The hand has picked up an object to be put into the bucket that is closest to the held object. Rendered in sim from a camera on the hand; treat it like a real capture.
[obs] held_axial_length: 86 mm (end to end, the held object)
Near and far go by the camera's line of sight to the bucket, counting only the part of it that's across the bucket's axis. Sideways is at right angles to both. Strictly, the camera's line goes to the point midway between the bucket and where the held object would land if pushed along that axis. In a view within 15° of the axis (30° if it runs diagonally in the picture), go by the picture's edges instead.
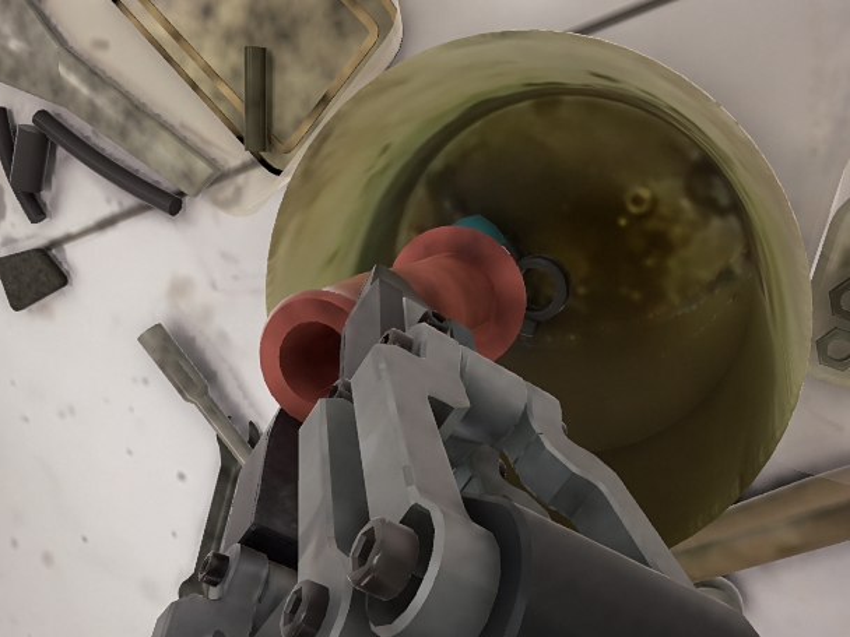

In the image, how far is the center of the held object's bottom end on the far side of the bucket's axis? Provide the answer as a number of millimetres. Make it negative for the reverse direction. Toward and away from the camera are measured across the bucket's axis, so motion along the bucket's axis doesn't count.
6.8

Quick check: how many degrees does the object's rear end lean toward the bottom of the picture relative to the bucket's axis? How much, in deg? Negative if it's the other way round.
-1
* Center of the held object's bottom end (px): (457, 297)
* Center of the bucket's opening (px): (501, 322)
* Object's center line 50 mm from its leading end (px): (389, 329)
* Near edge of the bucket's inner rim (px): (765, 168)
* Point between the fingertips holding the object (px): (353, 318)
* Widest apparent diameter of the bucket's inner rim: 549 px
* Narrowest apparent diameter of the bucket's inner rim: 524 px
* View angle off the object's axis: 21°
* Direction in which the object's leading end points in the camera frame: [0.39, -0.19, 0.90]
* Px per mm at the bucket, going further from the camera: 3.2
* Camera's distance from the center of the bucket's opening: 22.9 cm
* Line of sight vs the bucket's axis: 19°
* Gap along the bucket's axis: 3.4 mm
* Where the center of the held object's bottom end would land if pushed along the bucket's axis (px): (460, 296)
